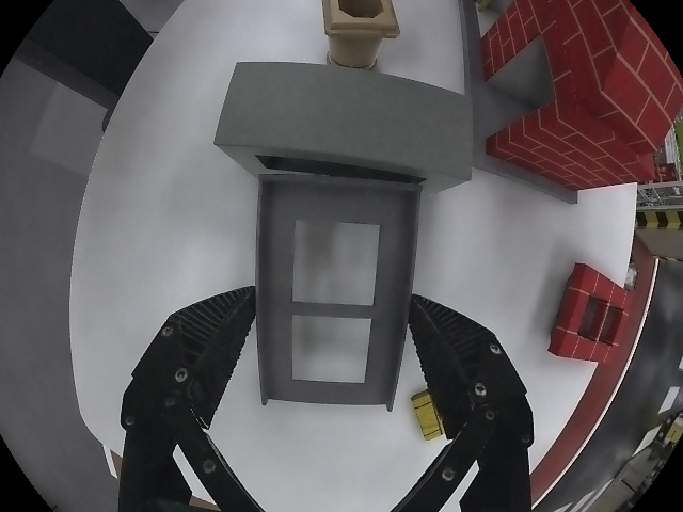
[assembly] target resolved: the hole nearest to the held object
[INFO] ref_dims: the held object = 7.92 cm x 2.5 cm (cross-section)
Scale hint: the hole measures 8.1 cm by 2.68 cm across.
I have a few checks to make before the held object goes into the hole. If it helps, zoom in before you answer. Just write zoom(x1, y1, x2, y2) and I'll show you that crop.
zoom(170, 100, 520, 450)
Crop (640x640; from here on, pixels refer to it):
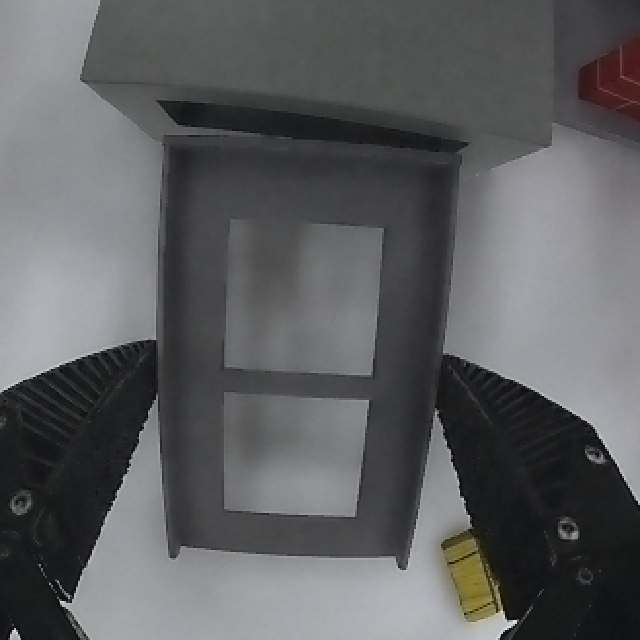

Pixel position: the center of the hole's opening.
x=312, y=129

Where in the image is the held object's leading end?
x=312, y=146

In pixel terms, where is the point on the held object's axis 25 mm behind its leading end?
x=306, y=234

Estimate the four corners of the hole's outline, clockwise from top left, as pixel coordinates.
x=154, y=99, x=471, y=143, x=439, y=161, x=177, y=125

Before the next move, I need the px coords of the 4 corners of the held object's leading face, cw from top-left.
x=162, y=134, x=462, y=154, x=436, y=163, x=184, y=147

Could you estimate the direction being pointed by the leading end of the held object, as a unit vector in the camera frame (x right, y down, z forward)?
[0.06, -0.99, -0.14]

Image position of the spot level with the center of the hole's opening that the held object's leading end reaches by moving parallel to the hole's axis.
x=314, y=133

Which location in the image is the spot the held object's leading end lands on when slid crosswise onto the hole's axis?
x=310, y=142

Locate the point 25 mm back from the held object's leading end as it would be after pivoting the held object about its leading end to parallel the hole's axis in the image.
x=300, y=234

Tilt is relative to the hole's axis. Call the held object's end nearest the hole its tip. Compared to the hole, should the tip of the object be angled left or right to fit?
Right.

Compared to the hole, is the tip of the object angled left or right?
Left.

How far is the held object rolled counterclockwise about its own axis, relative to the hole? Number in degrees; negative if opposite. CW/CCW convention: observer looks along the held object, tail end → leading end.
+1.2

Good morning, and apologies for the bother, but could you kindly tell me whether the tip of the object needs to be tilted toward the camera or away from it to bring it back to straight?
Away

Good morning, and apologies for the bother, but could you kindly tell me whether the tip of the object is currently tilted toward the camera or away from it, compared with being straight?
Toward

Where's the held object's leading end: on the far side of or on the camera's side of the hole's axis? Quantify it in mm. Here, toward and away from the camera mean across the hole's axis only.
Far side, 5 mm
